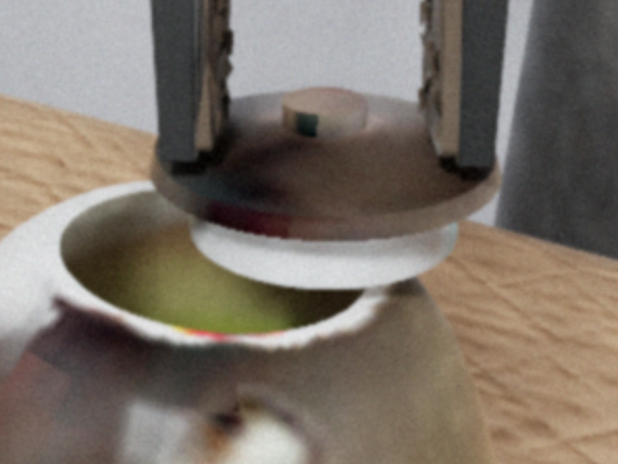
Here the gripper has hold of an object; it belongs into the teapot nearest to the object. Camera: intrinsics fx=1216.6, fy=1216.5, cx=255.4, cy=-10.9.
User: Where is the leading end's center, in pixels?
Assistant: (322, 225)

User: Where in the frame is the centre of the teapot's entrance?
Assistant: (215, 252)

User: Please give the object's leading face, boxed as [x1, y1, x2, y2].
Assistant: [190, 173, 456, 289]

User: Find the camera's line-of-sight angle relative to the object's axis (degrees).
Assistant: 65

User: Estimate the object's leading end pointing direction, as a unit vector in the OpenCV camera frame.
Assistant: [0.00, 0.97, 0.24]

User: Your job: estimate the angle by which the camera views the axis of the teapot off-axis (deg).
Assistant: 64

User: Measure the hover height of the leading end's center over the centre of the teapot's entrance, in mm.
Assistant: 2.5

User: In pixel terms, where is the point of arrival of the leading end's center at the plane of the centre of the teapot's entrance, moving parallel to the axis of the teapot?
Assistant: (320, 242)

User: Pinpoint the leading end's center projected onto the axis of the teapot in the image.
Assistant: (217, 234)

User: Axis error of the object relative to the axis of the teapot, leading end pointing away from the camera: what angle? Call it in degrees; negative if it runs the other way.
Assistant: 1

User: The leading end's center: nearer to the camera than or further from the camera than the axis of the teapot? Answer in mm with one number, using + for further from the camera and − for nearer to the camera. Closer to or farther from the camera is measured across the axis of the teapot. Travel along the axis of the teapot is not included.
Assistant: 7.1

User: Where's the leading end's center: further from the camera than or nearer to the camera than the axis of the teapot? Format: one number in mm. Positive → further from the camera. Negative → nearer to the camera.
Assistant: 7.1
